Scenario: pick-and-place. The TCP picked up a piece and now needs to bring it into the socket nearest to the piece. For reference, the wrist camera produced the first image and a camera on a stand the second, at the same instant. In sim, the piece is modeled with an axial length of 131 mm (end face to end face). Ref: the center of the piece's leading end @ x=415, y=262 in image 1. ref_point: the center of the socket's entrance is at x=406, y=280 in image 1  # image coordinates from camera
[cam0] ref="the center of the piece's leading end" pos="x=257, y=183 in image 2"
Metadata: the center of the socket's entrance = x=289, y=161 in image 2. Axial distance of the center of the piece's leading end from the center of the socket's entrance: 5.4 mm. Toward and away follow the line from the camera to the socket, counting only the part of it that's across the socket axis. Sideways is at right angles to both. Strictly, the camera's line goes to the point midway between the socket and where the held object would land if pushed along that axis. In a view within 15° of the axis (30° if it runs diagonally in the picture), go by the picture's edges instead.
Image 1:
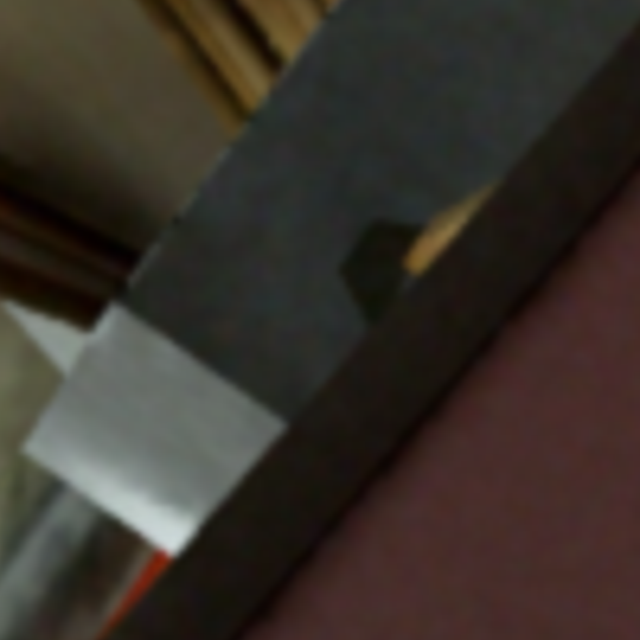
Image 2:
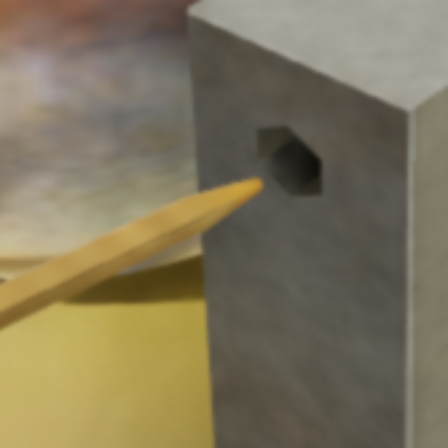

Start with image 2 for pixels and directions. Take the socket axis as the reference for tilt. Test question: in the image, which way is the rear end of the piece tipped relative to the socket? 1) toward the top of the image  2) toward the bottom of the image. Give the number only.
1
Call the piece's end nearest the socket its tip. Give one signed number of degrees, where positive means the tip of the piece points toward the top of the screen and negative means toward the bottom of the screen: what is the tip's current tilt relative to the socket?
-7
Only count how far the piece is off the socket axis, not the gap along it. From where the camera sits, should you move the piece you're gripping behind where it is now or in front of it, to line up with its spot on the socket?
Behind
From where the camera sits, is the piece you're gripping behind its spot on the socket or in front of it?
In front
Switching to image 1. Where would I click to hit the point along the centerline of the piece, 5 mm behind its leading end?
x=432, y=254
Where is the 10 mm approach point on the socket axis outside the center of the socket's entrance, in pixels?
x=443, y=244
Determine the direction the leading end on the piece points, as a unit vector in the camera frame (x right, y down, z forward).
[-0.27, 0.13, 0.95]
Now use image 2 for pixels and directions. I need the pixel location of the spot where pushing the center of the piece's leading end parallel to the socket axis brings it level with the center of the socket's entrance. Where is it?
x=293, y=159
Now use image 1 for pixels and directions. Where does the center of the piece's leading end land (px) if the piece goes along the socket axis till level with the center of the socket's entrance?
x=396, y=281
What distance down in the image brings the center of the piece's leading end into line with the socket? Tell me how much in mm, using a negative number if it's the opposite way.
-0.1
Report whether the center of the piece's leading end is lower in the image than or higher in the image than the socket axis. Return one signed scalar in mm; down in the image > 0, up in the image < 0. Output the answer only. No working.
0.1
